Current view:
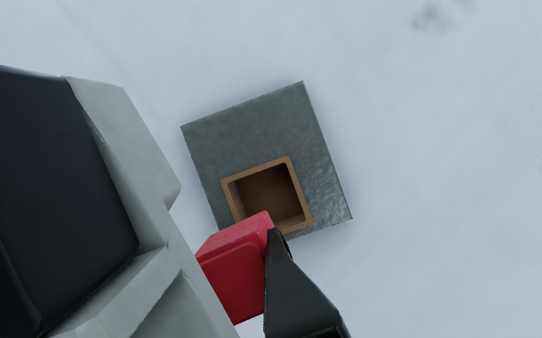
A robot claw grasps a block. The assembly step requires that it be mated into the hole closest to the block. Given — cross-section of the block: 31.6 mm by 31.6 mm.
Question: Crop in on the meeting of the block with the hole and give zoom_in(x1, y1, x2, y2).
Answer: zoom_in(170, 110, 390, 330)
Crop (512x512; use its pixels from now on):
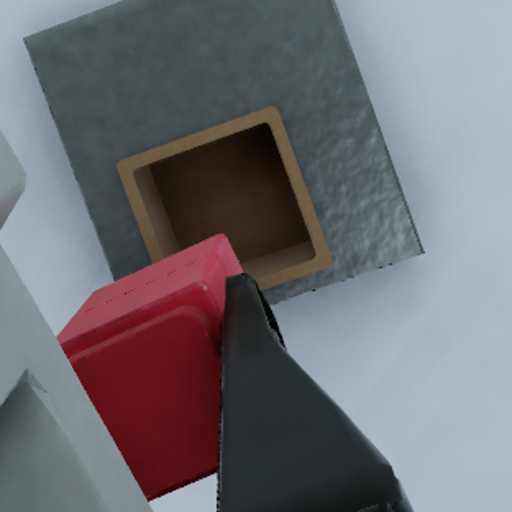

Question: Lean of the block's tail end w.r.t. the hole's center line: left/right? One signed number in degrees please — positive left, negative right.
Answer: 1

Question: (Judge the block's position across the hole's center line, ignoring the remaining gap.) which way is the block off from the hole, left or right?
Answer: left

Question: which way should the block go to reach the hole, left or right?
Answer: right

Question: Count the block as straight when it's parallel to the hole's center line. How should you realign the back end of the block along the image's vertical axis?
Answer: Tilt it up

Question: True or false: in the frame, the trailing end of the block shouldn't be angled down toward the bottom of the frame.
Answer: True

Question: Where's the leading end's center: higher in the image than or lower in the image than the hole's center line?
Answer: lower

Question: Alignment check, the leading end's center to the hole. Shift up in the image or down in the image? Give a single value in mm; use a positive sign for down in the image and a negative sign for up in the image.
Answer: -19.6

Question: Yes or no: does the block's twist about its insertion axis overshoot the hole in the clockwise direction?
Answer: No

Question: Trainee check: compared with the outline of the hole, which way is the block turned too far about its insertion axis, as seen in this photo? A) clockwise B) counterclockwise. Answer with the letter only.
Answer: B
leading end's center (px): (189,329)
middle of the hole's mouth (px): (224,213)
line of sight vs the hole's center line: 10 degrees
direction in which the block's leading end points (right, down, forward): [0.08, -0.11, 0.99]
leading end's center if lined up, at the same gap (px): (214,237)
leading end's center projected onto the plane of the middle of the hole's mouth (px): (202,293)
